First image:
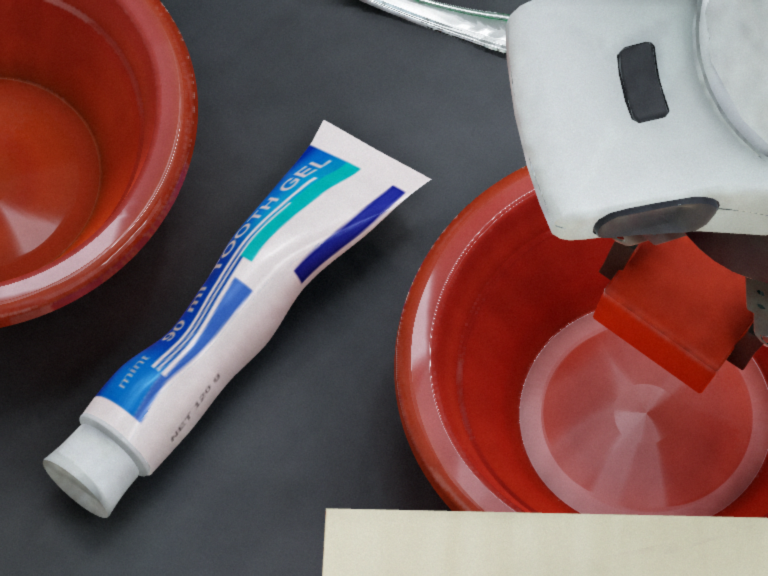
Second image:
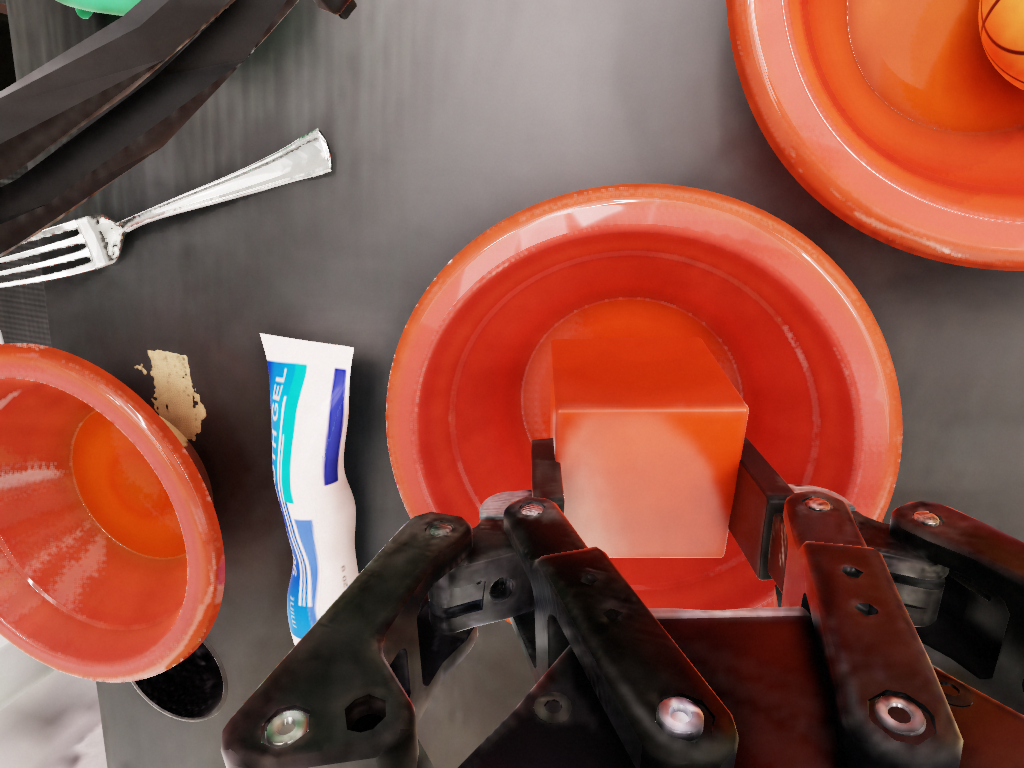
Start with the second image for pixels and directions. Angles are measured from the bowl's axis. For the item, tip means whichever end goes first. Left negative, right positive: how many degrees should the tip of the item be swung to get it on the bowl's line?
13°

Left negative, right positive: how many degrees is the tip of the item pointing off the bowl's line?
-13°

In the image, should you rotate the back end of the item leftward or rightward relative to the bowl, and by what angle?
Leftward, 13°

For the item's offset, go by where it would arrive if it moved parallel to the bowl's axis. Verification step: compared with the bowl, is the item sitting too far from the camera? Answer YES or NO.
NO

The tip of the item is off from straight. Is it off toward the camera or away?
toward
